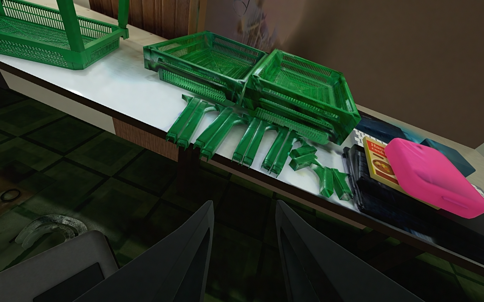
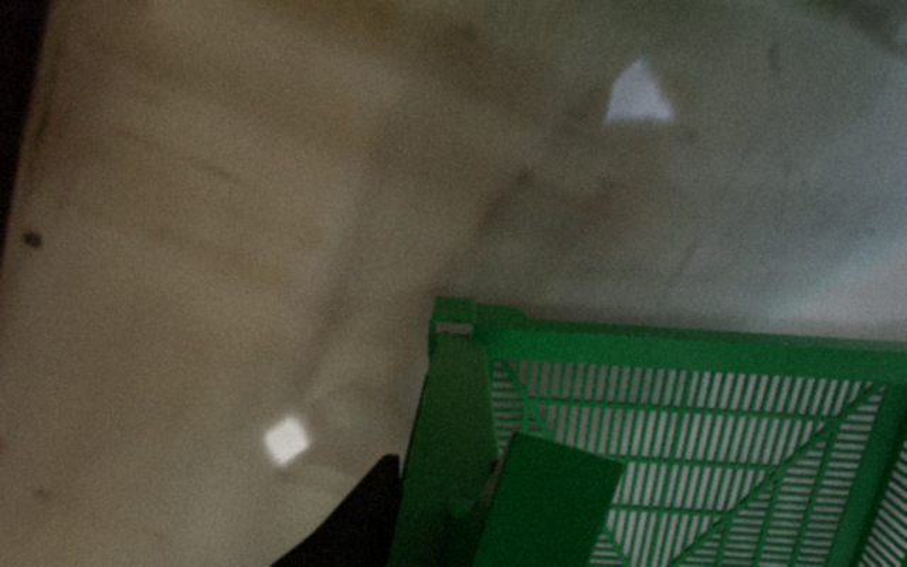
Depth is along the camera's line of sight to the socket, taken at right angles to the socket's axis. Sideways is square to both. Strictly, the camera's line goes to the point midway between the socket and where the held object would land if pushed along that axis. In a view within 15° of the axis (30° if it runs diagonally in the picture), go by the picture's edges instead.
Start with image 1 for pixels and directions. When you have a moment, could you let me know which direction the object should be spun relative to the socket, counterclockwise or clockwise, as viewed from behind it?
Counterclockwise
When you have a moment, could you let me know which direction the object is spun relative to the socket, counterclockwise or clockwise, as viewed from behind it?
Clockwise
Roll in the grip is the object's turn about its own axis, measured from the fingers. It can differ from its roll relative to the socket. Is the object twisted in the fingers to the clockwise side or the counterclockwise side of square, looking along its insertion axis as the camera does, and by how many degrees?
the clockwise side, 15 degrees
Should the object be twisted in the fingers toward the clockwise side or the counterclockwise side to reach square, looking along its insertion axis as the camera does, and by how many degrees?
the counterclockwise side, 15 degrees
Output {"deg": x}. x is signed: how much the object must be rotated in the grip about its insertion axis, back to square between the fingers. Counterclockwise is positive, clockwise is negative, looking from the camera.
{"deg": 15}
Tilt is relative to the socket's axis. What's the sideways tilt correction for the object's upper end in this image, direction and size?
Left, 10°
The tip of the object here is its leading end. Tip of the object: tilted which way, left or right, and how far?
10° to the left
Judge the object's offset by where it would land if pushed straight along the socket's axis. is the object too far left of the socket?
yes
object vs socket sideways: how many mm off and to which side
5 mm, left
